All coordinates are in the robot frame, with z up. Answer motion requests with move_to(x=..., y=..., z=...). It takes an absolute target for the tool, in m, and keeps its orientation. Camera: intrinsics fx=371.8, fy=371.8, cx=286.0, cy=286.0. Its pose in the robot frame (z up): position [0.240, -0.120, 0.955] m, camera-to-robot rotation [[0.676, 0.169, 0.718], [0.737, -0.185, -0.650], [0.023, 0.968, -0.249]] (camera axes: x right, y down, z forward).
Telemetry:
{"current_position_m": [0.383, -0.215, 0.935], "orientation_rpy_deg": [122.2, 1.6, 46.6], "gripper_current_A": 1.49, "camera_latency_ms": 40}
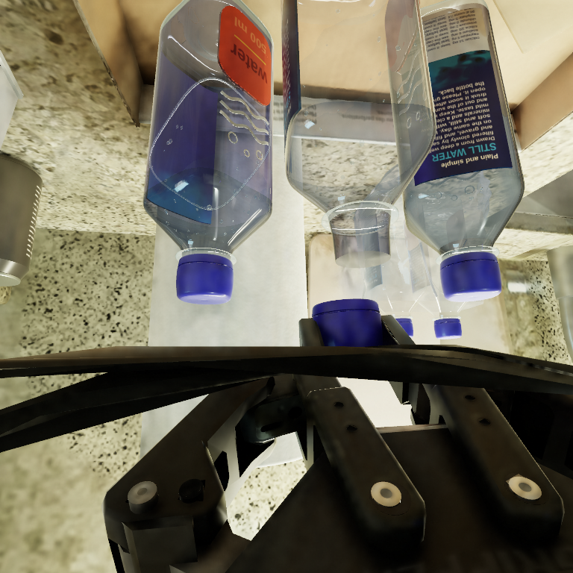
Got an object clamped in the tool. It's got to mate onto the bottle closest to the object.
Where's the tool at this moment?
[0.383, -0.215, 0.935]
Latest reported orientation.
[122.2, 1.6, 46.6]
